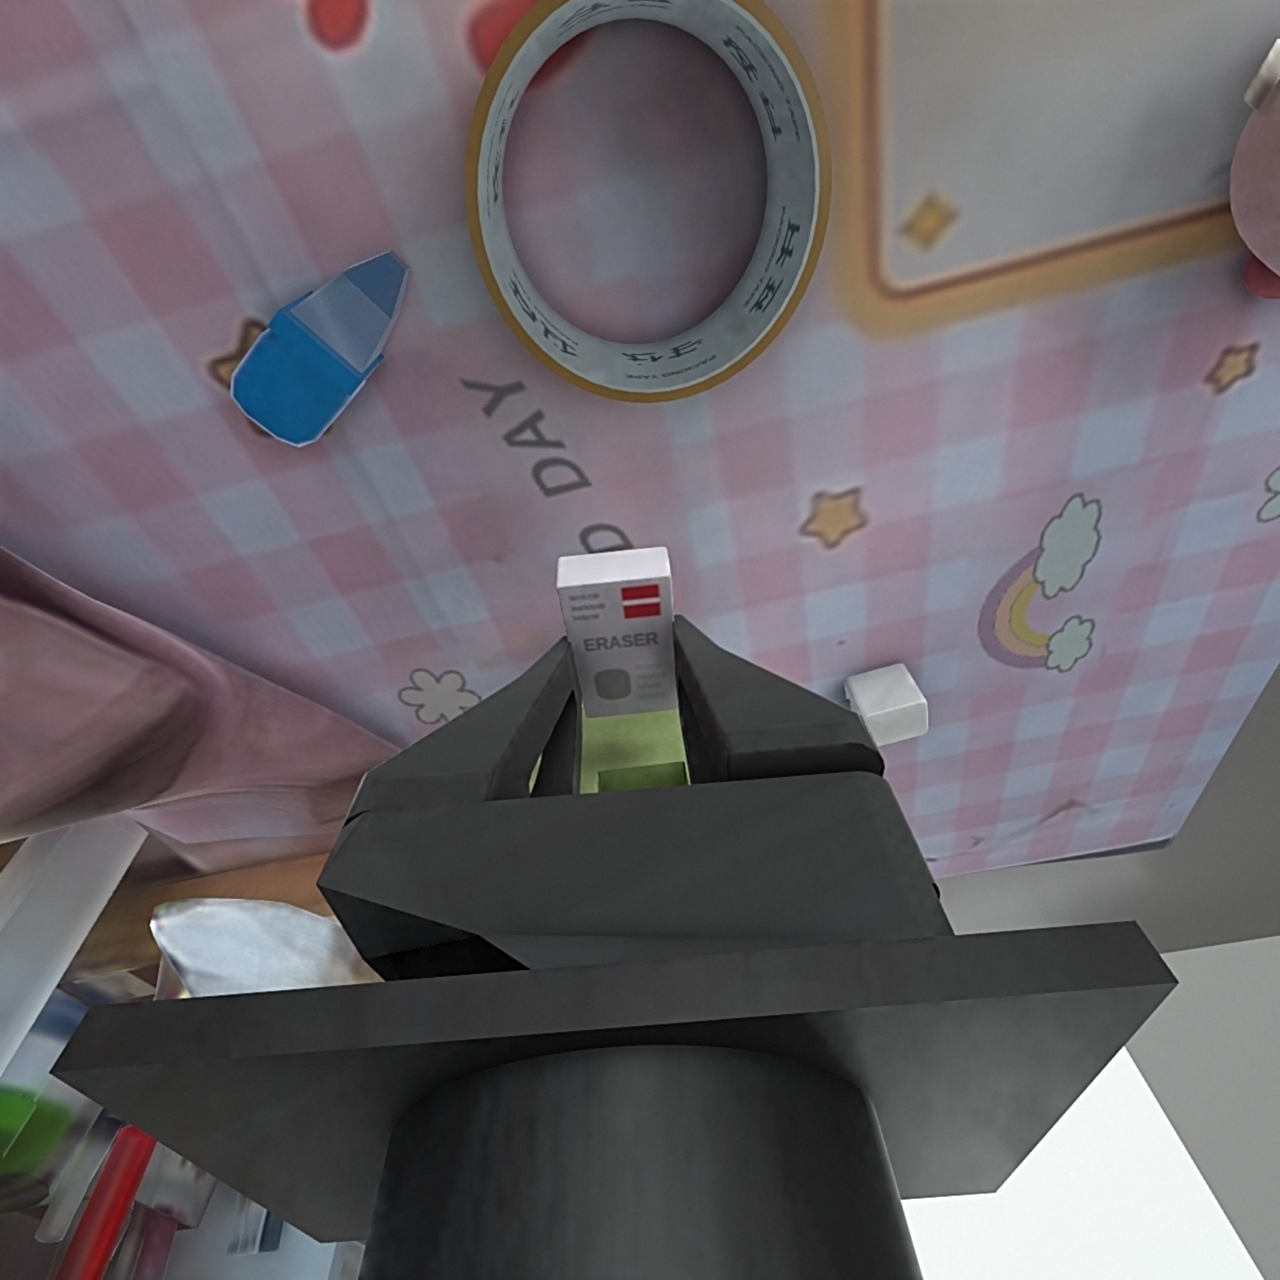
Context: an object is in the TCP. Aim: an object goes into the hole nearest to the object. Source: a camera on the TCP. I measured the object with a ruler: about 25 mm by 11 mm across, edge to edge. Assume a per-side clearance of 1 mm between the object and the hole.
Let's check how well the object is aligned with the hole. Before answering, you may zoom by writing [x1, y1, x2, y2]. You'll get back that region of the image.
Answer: [440, 560, 840, 960]
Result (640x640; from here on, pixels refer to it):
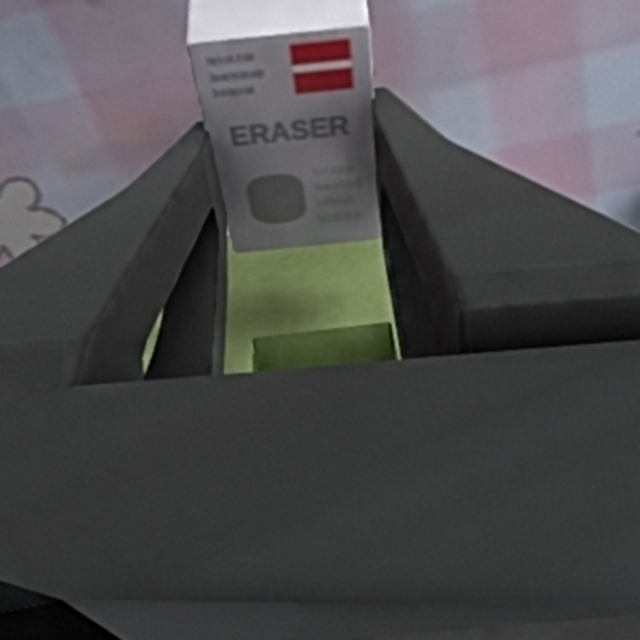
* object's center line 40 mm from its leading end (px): [280, 42]
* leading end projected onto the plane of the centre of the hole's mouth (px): [322, 342]
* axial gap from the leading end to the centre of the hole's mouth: 3.19 cm
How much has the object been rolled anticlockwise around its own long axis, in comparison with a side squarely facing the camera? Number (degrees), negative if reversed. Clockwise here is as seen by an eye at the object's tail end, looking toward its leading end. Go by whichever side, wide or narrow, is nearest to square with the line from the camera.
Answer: -3
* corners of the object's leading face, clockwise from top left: [232, 205], [375, 191], [382, 240], [233, 255]
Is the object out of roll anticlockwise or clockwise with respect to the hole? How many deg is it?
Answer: clockwise, 1 degree
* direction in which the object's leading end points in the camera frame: [0.08, 0.71, 0.70]
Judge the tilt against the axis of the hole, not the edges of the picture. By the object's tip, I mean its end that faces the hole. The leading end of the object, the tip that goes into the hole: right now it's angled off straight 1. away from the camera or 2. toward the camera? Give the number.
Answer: 1
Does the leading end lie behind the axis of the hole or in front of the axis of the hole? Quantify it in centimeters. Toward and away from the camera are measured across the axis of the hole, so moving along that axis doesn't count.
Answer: behind, 0.34 cm
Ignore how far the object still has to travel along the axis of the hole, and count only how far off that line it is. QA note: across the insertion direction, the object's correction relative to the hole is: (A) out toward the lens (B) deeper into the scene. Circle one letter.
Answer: A
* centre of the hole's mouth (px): [324, 357]
